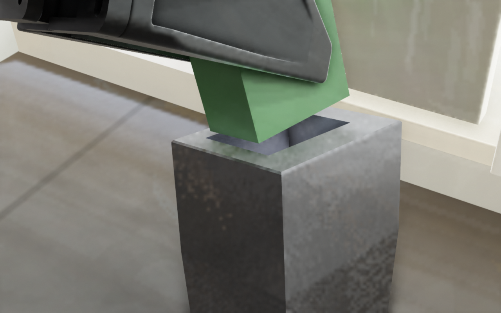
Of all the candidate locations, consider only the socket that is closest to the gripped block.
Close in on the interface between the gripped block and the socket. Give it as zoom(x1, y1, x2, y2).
zoom(80, 0, 360, 280)
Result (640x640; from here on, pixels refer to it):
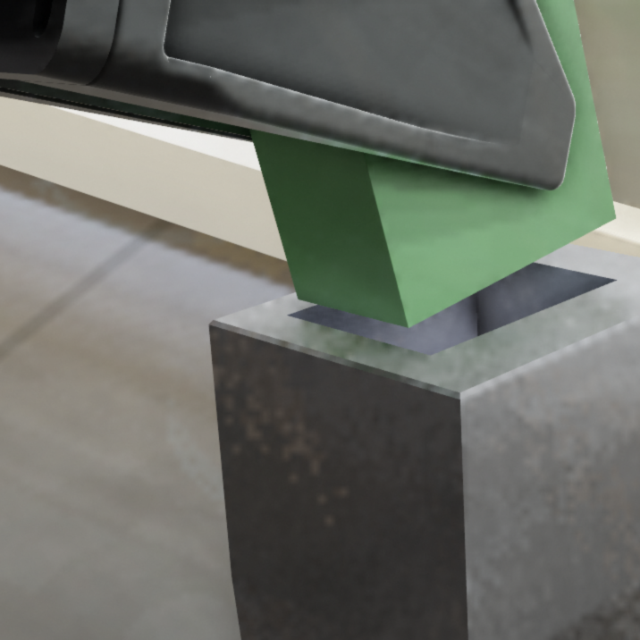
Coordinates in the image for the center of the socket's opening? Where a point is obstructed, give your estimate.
(455, 297)
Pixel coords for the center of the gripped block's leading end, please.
(456, 259)
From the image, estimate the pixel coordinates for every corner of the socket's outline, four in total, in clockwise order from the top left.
(286, 315), (475, 249), (617, 279), (430, 355)
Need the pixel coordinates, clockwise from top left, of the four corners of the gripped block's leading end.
(297, 299), (496, 201), (616, 218), (408, 328)
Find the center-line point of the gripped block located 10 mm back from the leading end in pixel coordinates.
(440, 192)
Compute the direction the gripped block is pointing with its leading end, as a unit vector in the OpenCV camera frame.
[0.24, 0.90, 0.38]
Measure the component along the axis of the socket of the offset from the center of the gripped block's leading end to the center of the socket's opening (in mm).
6 mm
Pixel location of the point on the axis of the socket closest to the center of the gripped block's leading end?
(453, 259)
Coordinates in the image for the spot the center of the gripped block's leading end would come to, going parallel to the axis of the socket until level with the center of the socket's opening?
(458, 297)
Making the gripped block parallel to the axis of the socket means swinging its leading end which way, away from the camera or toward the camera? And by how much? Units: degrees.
toward, 3 degrees
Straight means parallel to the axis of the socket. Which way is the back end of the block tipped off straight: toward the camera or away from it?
The back end is tipped toward the camera.
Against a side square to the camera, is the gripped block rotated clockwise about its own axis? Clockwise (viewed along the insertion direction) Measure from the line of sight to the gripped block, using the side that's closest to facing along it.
no
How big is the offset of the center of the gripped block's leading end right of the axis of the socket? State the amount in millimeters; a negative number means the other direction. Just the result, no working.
0
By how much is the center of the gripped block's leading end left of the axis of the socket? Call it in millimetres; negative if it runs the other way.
0
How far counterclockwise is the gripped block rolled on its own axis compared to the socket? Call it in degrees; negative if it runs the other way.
-8
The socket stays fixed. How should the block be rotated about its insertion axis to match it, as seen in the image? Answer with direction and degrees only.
counterclockwise 8 degrees
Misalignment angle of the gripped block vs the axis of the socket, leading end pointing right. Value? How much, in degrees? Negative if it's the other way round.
11
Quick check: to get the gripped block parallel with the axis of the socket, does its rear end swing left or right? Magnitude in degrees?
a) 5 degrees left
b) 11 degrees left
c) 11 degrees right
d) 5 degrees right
c
